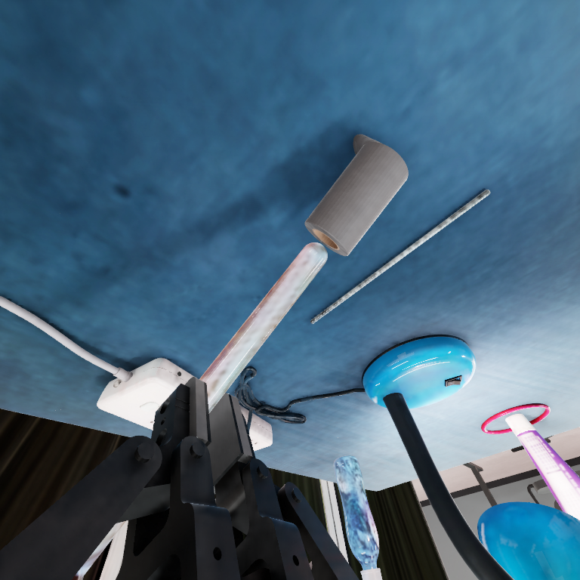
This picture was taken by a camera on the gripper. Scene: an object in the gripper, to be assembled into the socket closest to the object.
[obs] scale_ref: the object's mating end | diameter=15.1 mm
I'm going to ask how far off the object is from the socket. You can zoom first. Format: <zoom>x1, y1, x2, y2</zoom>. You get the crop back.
<zoom>250, 210, 390, 350</zoom>
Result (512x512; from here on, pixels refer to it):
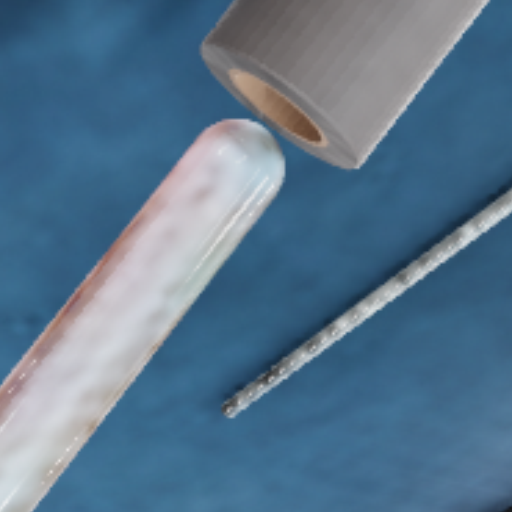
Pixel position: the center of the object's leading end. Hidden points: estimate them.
(264, 131)
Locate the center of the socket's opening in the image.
(277, 108)
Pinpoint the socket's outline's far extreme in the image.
(271, 117)
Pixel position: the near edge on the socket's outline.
(285, 98)
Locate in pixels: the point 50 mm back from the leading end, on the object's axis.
(66, 383)
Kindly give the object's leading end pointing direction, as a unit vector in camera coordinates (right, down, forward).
[0.61, -0.78, 0.12]
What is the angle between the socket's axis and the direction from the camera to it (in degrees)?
78°
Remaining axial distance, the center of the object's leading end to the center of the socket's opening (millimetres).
4.5 mm
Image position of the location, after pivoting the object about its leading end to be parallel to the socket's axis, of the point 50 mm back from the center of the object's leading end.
(71, 382)
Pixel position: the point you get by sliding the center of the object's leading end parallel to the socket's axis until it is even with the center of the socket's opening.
(282, 108)
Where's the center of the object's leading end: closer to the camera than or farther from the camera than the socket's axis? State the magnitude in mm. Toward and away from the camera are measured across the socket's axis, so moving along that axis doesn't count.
Closer, 2.2 mm
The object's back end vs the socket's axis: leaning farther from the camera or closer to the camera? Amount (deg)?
Closer, 8°
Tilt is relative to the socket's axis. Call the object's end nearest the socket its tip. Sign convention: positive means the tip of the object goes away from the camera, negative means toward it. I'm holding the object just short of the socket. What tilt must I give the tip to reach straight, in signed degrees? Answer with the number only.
-8
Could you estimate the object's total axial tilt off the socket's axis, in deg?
8°
